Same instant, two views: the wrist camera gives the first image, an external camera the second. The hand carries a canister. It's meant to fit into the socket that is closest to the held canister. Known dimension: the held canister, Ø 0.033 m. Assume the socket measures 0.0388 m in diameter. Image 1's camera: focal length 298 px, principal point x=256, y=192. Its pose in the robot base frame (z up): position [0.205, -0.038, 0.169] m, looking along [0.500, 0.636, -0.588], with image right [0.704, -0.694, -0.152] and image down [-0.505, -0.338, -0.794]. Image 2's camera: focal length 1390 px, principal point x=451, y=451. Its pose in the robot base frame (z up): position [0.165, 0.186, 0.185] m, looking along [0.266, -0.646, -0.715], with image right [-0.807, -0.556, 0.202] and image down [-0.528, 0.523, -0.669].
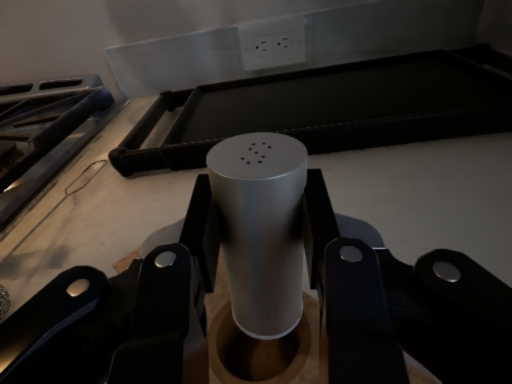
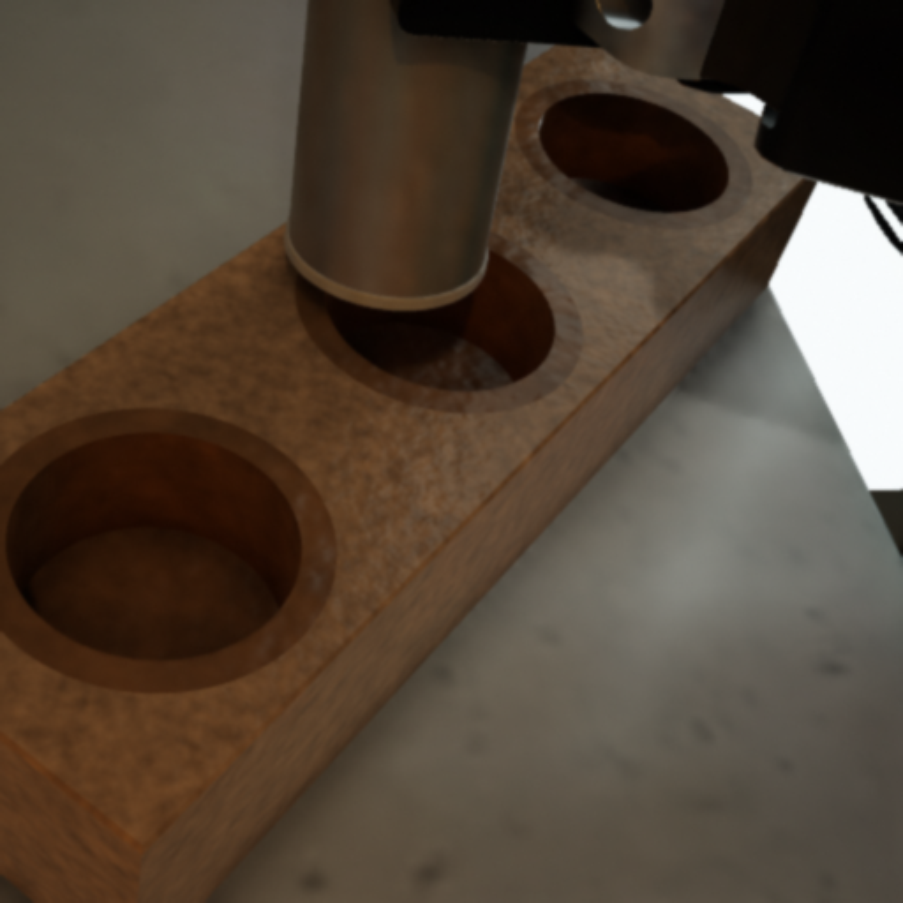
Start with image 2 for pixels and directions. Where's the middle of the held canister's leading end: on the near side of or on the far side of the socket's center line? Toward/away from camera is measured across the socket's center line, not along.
far side
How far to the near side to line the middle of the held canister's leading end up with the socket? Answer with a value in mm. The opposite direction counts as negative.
+2.2
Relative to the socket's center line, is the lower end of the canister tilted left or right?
right
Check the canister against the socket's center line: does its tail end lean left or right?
left
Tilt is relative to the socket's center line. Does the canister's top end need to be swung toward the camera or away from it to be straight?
The top end needs to be swung toward the camera.
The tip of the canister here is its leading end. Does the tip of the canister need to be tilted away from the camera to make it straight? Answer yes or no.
yes
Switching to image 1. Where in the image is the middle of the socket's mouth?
x=257, y=334
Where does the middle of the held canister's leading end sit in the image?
x=267, y=305
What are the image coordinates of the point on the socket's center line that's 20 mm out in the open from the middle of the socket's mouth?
x=250, y=310
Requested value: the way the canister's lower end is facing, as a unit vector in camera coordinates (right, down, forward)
[0.06, 0.82, 0.57]
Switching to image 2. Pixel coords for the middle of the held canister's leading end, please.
x=386, y=250
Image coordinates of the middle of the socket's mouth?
x=441, y=307
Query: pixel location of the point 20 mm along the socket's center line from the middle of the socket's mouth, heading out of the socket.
x=466, y=211
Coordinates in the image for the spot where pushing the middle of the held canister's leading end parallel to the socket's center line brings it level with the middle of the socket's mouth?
x=378, y=283
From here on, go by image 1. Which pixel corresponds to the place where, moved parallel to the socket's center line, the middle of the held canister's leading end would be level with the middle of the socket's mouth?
x=269, y=314
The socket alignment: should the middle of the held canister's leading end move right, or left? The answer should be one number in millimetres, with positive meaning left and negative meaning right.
+7.5
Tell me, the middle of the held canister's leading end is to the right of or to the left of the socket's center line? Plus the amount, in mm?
right, 7.5 mm
